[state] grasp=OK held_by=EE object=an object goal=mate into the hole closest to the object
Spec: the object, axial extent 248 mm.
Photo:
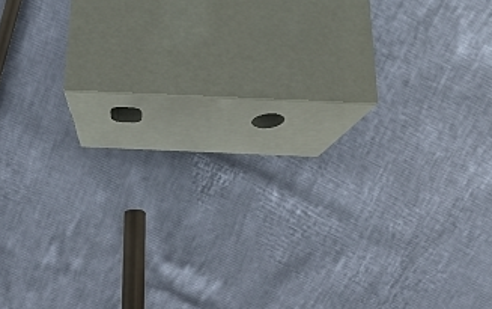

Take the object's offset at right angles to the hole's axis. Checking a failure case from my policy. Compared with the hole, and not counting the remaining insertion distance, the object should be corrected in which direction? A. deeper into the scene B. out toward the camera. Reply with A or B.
A
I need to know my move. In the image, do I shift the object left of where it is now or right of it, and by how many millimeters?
Left of it, 4 mm
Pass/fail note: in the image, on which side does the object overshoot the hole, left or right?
Right
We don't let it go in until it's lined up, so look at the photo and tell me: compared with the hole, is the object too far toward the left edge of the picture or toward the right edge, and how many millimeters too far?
Toward the right edge, 4 mm
